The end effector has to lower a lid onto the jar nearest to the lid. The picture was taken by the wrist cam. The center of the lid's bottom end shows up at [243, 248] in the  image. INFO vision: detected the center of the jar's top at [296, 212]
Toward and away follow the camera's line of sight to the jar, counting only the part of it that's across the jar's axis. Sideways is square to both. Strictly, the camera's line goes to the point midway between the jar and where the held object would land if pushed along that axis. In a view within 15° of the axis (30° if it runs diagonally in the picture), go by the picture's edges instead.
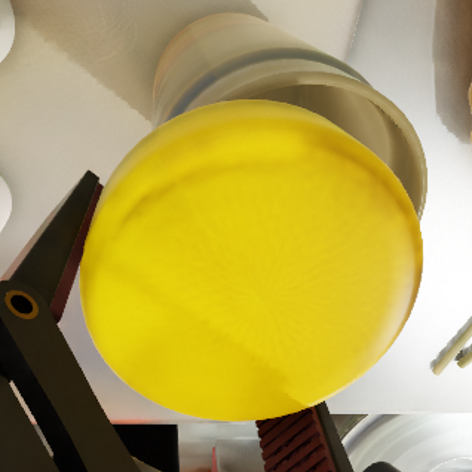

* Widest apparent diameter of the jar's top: 277 px
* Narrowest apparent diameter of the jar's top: 236 px
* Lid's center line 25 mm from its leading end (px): [258, 292]
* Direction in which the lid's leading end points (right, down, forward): [-0.12, -0.40, 0.91]
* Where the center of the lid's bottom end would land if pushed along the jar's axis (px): [241, 240]
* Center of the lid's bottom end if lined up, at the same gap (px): [300, 219]

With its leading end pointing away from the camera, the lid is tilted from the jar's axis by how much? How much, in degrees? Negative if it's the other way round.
3

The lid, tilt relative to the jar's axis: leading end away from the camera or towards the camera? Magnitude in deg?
Away, 3°

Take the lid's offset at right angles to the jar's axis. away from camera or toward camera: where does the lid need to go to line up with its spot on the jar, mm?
toward camera, 1 mm

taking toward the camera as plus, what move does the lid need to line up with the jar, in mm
+1 mm

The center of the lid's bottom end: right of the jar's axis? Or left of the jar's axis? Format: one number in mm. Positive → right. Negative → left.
-20
